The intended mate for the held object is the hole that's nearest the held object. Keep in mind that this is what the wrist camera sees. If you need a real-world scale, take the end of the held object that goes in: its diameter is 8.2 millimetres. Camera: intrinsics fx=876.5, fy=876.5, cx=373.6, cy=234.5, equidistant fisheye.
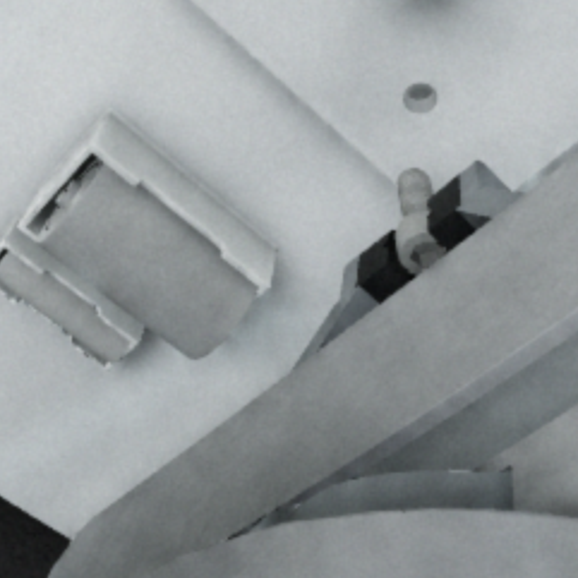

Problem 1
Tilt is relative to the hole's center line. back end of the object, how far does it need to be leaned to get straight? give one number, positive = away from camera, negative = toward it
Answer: -4.7°
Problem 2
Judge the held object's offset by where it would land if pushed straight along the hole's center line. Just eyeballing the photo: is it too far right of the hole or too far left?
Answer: It's too far left.
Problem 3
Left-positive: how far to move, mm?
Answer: -3.5 mm
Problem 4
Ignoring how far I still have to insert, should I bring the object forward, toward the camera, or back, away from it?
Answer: I should bring it forward.
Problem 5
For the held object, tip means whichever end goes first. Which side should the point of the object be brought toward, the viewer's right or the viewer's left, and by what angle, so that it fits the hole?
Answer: The viewer's right, 3.9°
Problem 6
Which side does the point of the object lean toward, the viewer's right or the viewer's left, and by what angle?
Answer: The viewer's left, 3.9°
